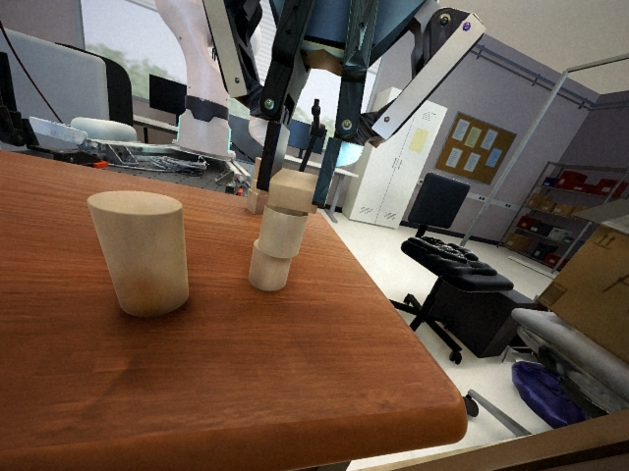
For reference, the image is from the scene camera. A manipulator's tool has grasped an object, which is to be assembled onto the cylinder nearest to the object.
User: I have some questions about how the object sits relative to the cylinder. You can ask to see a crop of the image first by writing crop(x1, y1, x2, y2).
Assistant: crop(260, 140, 360, 240)
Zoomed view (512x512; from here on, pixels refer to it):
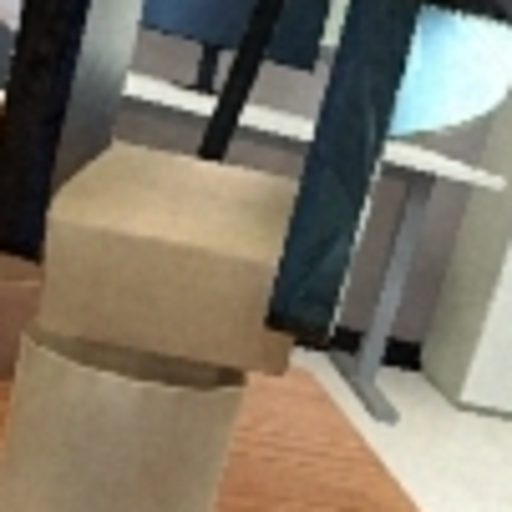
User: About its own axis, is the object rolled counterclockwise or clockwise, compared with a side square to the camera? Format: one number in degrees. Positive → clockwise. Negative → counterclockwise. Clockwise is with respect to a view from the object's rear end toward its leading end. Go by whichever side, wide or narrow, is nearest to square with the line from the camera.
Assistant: 1
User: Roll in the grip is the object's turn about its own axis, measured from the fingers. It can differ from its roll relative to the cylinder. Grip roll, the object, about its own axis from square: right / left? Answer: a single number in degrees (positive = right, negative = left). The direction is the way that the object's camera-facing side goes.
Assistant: 10
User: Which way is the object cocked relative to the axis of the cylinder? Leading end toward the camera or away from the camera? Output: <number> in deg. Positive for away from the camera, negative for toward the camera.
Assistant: 14
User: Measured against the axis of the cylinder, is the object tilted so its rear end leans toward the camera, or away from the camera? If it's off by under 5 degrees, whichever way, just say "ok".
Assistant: Toward
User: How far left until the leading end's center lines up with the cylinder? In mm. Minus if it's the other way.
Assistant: 2.6
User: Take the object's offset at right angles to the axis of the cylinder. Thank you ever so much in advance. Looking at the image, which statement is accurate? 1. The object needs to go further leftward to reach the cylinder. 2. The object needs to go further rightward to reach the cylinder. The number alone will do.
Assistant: 1
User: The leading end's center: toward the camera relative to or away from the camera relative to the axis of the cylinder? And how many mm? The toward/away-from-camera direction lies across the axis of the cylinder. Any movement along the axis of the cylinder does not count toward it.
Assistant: Can't tell exactly from this view: somewhere between 6.0 mm toward and 5.0 mm away. I'd look again from closer, or from another side.
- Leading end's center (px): (171, 303)
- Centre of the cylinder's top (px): (139, 348)
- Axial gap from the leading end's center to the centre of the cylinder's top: 6.2 mm
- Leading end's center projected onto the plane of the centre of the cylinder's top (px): (161, 349)
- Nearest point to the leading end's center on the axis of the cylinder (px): (150, 301)
